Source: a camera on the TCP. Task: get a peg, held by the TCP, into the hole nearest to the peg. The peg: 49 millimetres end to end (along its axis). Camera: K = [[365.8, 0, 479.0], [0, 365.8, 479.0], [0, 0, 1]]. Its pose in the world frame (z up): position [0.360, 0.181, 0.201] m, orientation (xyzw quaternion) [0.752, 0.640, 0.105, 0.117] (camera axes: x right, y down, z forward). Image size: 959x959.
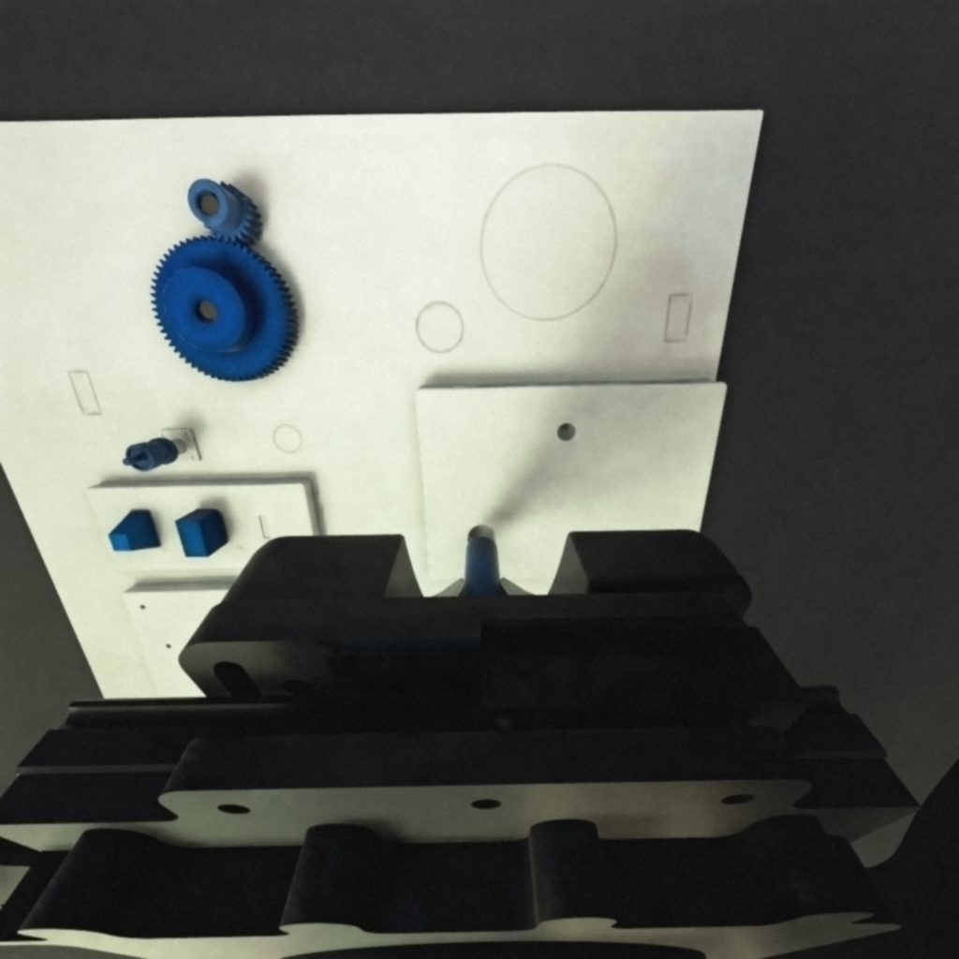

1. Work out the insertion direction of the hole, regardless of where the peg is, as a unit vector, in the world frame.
[0.00, 0.00, -1.00]
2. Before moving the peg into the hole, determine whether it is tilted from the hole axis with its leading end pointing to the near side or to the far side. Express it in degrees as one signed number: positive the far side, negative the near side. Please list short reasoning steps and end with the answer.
If it were straight, the peg would be seen about 29° from end-on
It's seen about 31° from end-on
Its rear end leans 31 - 29 = 2° to the far side, so its leading end points to the near side
Answer: -2
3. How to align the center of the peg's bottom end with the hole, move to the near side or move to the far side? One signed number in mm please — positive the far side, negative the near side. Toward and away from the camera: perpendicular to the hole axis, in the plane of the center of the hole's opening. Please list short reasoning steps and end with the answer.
Leading end at (481,549), hole at (481,539)
Gap along the axis ≈ 15.2 mm
Pushed straight in, it lands at (481,535)
Its miss has a component of 3.1 px to the near side
Scale that way ≈ 1.64 px/mm
Offset = 3.1 / 1.64 = 1.9 mm
Answer: +1.9
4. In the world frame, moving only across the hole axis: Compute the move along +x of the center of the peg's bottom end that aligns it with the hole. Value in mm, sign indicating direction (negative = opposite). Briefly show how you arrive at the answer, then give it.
Move right ≈ -0.1 mm, along [0.13, 0.99, 0.00]
Move to the far side ≈ 1.9 mm, along [0.99, -0.13, 0.00]
x: -0.1 × 0.13 + 1.9 × 0.99 = 1.9 mm
Answer: +1.9
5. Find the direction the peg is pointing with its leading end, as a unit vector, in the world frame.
[-0.03, 0.01, -1.00]
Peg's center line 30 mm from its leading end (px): (482,585)
